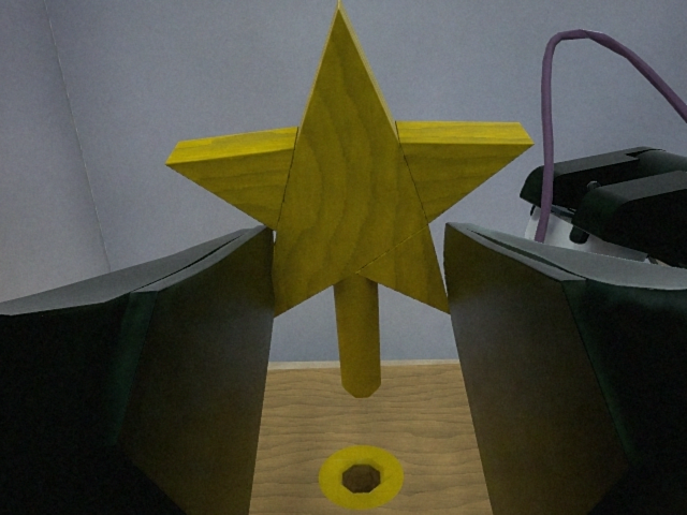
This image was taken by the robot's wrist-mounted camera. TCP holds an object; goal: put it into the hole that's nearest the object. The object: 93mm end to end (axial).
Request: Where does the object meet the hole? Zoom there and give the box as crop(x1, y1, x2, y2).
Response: crop(200, 175, 540, 515)
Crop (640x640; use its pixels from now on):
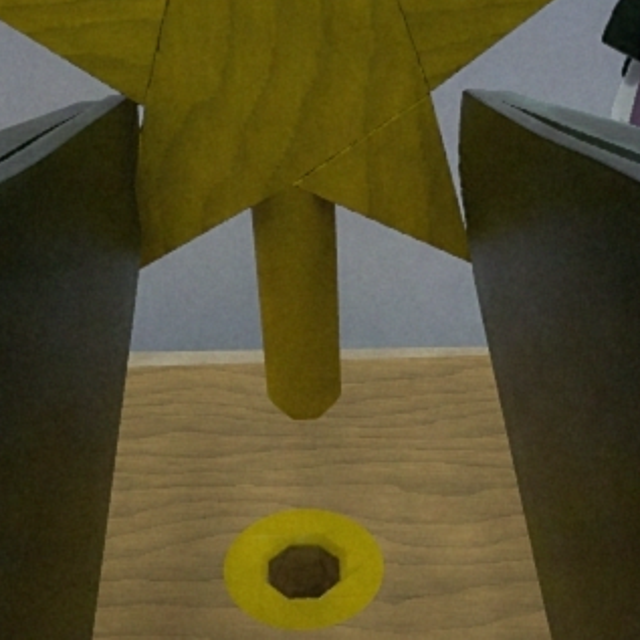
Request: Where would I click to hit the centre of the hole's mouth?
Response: (303, 565)
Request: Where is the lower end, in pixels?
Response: (304, 399)
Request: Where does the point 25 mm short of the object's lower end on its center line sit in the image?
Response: (296, 261)
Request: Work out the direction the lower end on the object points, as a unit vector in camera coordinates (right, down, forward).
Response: [0.06, 0.82, 0.57]
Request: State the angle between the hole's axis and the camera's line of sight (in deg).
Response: 46
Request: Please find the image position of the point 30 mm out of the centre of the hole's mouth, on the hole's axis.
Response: (292, 399)
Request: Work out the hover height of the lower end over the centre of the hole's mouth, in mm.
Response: 30
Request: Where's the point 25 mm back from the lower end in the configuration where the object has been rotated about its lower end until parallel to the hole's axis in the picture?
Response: (295, 238)
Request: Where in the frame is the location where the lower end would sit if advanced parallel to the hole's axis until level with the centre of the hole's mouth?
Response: (314, 563)
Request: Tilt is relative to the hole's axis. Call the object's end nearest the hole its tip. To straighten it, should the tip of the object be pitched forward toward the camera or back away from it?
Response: The tip should be pitched forward toward the camera.
